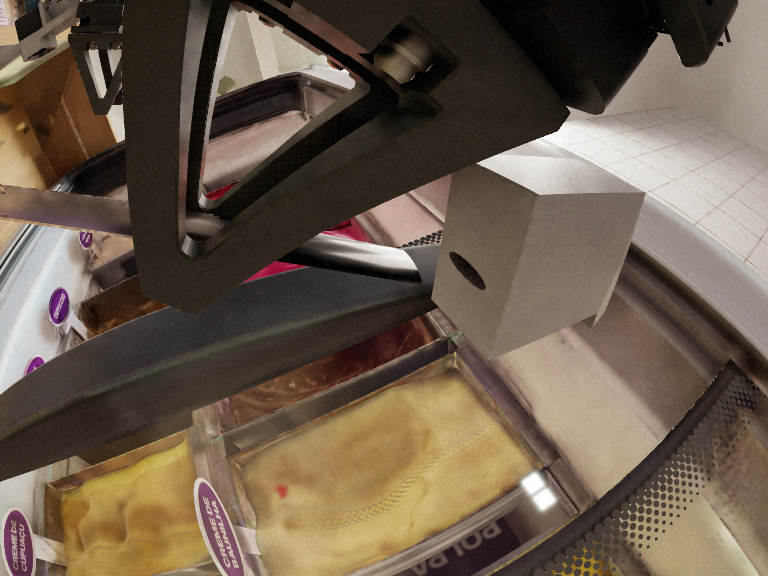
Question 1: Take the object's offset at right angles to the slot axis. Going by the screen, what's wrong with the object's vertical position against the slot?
It's high
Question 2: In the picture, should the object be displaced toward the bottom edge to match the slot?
Yes
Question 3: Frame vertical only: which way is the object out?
Toward the top
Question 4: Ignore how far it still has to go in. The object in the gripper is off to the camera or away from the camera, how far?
To the camera, 3.5 mm.
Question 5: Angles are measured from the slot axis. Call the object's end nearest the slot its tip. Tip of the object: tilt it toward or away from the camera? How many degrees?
Toward, 3°
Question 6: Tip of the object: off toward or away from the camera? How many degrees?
Away, 3°
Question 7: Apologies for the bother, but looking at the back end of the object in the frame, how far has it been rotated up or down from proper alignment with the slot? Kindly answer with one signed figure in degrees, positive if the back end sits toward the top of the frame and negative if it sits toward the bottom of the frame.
+19°
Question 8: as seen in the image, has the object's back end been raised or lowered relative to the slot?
it's been raised.
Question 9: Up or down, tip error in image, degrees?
Down 19°
